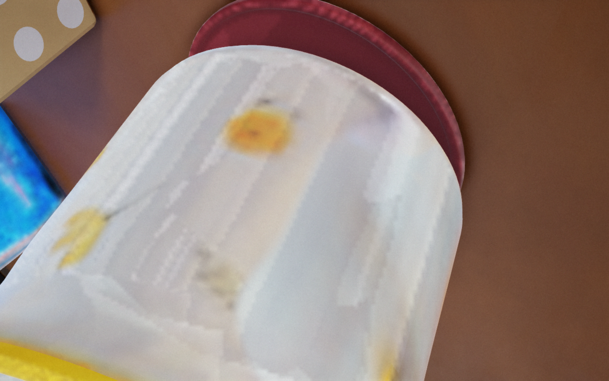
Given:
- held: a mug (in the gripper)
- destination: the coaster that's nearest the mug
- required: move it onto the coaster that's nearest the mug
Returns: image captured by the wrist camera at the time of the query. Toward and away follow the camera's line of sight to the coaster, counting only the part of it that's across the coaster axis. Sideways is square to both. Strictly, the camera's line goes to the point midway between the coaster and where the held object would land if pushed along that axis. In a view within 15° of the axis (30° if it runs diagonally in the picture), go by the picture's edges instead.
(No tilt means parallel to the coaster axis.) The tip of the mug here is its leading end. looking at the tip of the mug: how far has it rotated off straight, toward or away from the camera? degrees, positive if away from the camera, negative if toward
+3.5°
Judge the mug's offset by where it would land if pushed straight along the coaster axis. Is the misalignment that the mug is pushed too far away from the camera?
No
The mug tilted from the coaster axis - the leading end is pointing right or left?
left
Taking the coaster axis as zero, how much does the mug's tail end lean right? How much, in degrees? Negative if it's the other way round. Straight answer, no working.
7.4
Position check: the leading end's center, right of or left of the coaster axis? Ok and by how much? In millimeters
right, 3.1 mm
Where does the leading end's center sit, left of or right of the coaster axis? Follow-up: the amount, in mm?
right, 3.1 mm
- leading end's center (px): (299, 175)
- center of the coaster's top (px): (313, 137)
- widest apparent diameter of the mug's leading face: 321 px
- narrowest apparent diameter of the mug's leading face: 203 px
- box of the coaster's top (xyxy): [186, 2, 462, 242]
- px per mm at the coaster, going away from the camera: 2.1
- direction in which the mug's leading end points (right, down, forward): [0.34, -0.72, 0.61]
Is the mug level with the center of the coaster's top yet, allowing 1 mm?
no
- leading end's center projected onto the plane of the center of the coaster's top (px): (330, 133)
